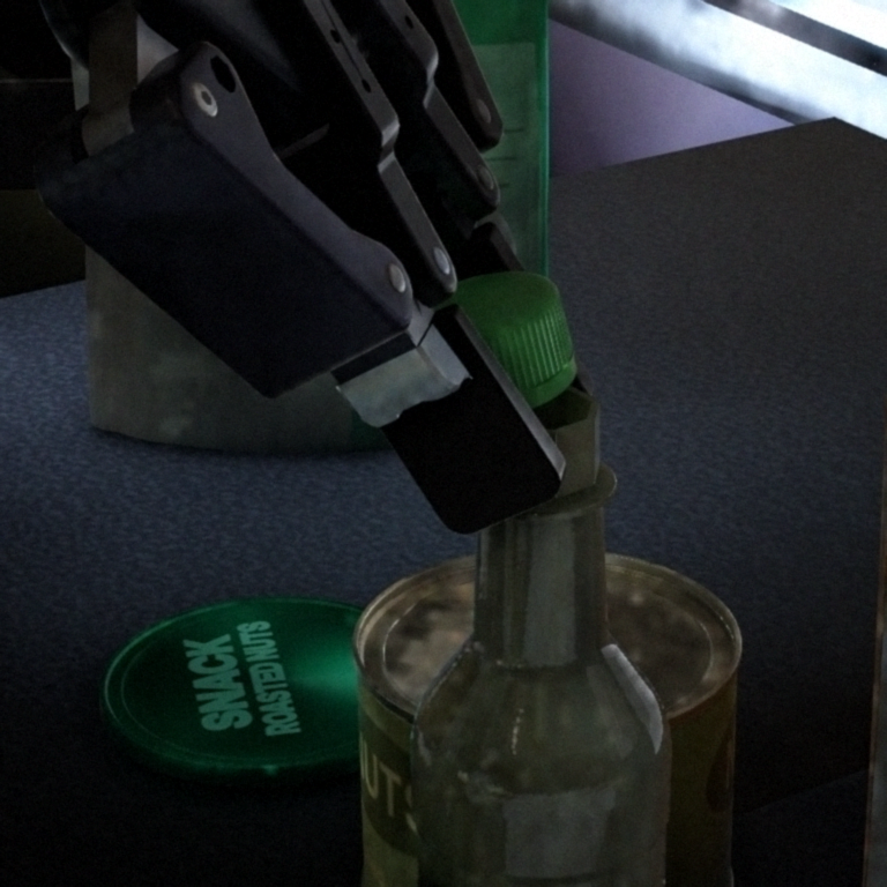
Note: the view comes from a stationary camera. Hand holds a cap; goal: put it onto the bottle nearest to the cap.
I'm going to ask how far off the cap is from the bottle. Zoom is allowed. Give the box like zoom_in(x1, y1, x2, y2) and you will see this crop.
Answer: zoom_in(300, 210, 650, 560)
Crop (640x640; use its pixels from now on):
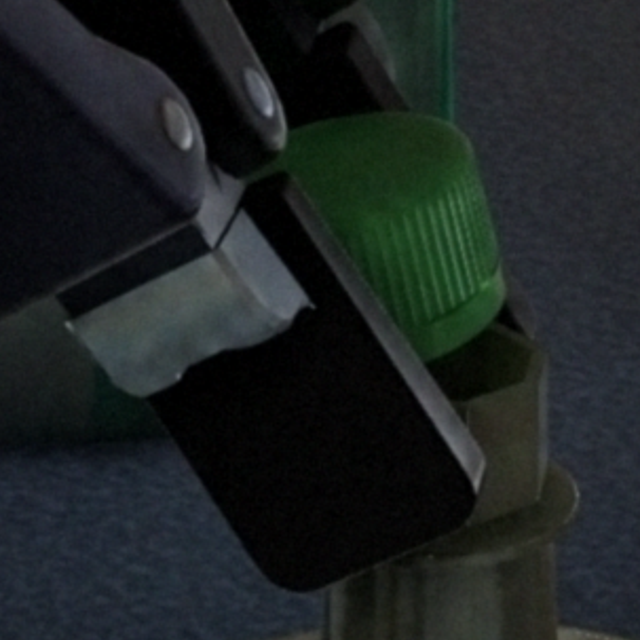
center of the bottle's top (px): (437, 361)
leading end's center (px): (368, 319)
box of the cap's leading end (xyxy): [232, 256, 505, 386]
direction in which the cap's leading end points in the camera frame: [0.23, 0.88, 0.43]
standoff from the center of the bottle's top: 3 mm
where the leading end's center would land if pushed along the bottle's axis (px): (368, 353)
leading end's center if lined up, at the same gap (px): (437, 327)
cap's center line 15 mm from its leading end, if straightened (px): (366, 170)
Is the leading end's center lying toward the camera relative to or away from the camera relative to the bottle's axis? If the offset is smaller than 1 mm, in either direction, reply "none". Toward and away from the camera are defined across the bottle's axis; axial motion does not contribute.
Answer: away
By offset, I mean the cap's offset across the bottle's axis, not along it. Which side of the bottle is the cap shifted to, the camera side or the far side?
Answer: The far side, 2 mm.
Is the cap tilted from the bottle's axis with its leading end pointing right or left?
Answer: right
